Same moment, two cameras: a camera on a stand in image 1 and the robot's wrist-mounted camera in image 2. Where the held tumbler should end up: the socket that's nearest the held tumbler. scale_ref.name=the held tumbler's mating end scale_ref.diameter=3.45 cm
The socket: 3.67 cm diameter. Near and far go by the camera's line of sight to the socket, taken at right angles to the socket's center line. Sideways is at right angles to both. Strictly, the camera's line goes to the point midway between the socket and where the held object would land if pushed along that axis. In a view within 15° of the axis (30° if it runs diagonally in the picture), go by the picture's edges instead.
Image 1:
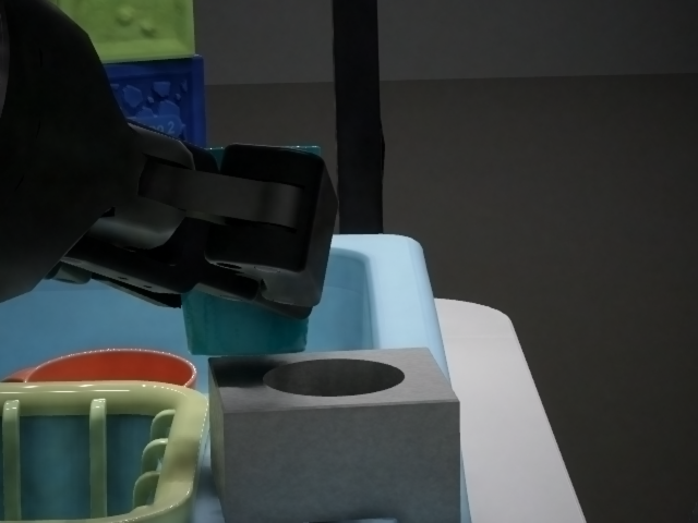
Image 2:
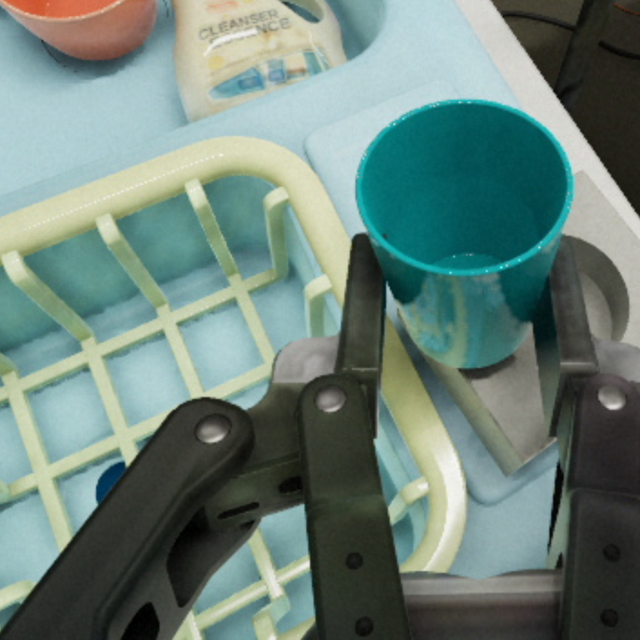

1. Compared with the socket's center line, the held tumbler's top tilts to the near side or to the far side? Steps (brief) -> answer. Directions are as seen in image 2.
Bottom at (469, 310)
50 mm back along its center line: (464, 189)
If it were straight, that would be at (493, 230)
The difference has a component of 27.8 px to the far side
At about 4.86 px/mm, that's 27.8 / 4.86 = 5.7 mm
Its top leans asin(5.7 / 50) = 7° that way, so its bottom points to the near side
Final answer: Far side

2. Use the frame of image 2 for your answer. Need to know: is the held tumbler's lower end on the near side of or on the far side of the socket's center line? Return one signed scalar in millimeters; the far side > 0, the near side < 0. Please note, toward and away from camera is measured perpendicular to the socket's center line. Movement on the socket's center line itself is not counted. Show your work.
Image 2: bottom at (469, 310), socket at (558, 301)
Image 1: bottom at (247, 352), socket at (333, 377)
Let g be the gap along the axis, d the offset away from image 2's camera, and s the offset to the right in image 2
s ≈ -19.0 mm
In image 2 it looks -13.1 mm out along the axis: 0.36 g + 0.93 d + 0.12 s = -13.1
In image 1 it looks 6.8 mm out along the axis: 0.96 g + 0.16 d - 0.21 s = 6.8
Solving: g = 5.2 mm, d = -13.6 mm
Final answer: -13.6
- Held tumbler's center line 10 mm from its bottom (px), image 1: (246, 314)
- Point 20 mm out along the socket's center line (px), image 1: (332, 302)
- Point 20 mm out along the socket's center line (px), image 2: (575, 274)
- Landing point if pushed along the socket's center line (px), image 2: (467, 316)
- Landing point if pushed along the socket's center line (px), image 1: (248, 371)
